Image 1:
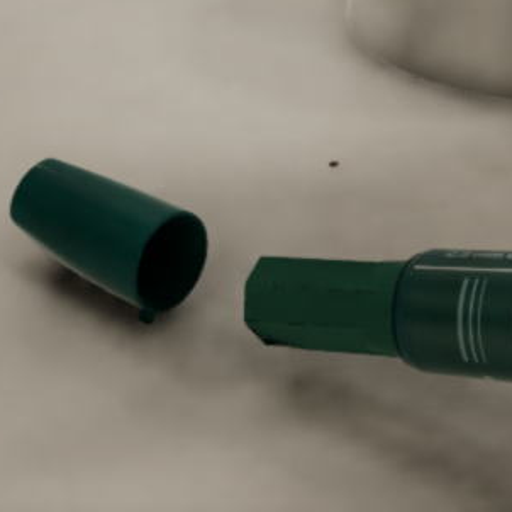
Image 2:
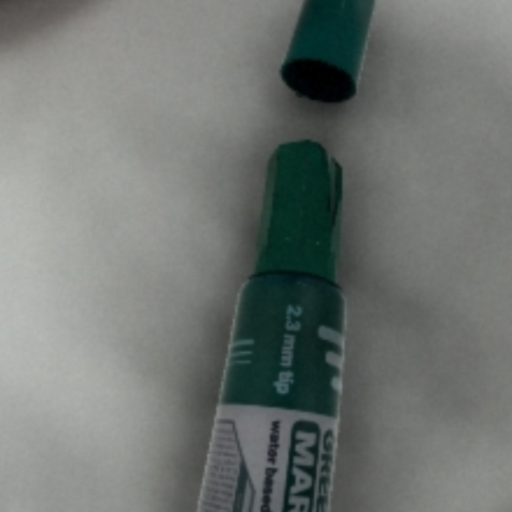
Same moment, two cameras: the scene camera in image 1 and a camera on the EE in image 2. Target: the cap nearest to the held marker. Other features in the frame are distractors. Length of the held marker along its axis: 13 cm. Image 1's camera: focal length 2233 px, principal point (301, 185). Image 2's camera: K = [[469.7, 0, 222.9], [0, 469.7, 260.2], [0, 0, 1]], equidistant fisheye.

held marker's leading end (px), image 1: (269, 300)
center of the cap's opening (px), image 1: (170, 262)
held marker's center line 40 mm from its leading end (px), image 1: (484, 314)
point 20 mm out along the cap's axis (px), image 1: (258, 305)
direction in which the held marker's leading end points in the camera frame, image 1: [-0.84, -0.03, 0.54]
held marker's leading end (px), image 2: (305, 163)
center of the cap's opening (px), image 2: (317, 81)
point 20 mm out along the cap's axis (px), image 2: (294, 159)
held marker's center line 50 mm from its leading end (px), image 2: (279, 408)
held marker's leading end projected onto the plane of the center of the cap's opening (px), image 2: (328, 84)
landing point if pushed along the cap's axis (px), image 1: (181, 258)
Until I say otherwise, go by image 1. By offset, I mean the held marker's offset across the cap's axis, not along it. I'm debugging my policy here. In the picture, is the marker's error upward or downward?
Upward
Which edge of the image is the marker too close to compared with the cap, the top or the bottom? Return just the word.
top
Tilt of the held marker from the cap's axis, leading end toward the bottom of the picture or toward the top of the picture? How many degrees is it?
down, 18 degrees
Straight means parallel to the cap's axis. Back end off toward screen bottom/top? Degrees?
Toward screen top, 18°
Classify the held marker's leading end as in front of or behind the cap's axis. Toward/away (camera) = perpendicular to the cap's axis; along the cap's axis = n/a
behind
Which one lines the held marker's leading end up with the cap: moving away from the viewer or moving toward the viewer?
toward
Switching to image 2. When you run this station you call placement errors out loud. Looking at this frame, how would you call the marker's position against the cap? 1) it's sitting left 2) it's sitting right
2
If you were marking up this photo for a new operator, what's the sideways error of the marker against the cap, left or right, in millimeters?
Right, 2.5 mm
